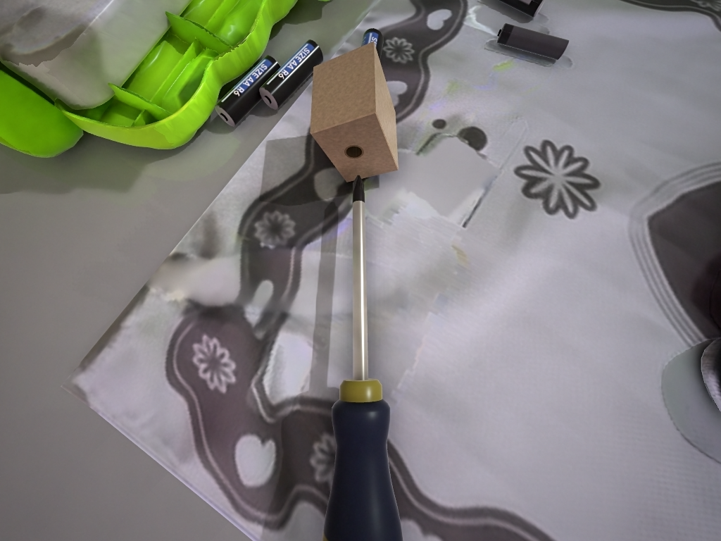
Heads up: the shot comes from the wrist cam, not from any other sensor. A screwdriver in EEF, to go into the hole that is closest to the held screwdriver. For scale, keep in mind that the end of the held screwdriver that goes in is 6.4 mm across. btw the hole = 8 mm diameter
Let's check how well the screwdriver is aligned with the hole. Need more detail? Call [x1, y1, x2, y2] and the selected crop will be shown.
[320, 130, 420, 230]
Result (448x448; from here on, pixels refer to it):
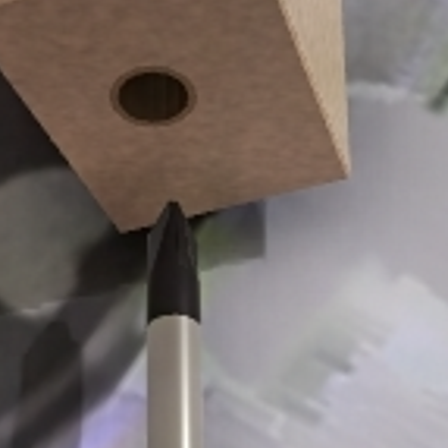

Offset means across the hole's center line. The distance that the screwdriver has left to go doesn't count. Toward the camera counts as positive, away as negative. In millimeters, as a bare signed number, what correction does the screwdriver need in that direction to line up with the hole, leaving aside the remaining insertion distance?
8.9

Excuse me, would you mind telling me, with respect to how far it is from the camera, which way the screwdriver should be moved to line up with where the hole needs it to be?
Nearer the camera

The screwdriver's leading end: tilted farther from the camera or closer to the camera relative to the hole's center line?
Farther

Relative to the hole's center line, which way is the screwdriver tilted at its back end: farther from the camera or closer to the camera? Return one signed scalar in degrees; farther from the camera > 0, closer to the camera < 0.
-3

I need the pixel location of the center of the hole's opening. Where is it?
(153,97)

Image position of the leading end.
(172,204)

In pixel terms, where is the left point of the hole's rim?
(117,97)

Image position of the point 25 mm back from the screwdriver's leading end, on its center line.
(174,393)

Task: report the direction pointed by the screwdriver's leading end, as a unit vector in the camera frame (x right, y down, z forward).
[-0.01, -0.95, 0.31]

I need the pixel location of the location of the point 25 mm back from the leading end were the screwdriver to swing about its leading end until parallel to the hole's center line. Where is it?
(173,399)
